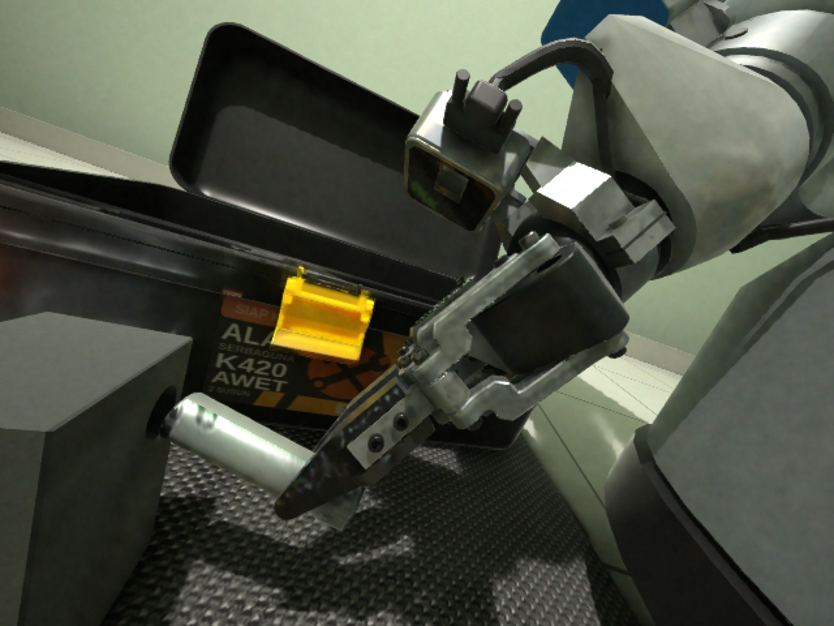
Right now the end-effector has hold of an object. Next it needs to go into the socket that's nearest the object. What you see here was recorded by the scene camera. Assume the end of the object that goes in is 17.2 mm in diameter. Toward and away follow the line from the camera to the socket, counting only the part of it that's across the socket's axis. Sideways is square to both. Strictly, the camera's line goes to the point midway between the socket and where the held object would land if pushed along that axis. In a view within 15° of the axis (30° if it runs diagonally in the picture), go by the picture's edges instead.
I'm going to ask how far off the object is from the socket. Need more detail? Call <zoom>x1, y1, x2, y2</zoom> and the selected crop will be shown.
<zoom>120, 240, 400, 520</zoom>
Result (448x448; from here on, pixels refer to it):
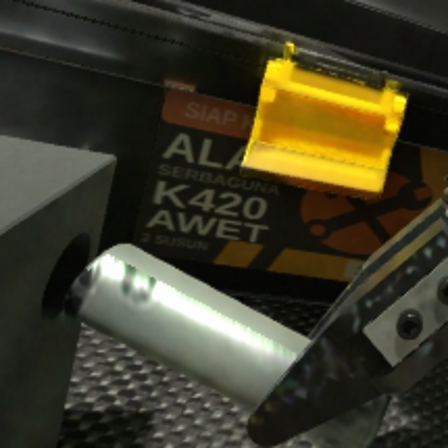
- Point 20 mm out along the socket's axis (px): (169, 285)
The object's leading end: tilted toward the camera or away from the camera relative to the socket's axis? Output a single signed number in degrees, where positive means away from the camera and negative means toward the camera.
+7
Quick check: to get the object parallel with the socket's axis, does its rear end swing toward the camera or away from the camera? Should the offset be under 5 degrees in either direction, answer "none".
Away
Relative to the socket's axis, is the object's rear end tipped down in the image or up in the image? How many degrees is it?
21 degrees down
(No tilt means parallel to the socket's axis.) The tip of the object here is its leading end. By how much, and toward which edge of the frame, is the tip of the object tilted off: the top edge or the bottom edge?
21° toward the top edge
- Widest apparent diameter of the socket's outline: 99 px
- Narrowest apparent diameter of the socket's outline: 30 px
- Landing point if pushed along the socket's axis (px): (68, 273)
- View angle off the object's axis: 70 degrees
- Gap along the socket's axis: 5.3 mm
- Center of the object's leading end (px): (96, 276)
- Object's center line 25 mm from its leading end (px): (196, 328)
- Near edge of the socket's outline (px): (50, 273)
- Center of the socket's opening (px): (67, 275)
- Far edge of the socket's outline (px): (82, 276)
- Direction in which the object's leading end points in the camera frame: [-0.86, -0.51, -0.08]
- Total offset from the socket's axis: 0.4 mm
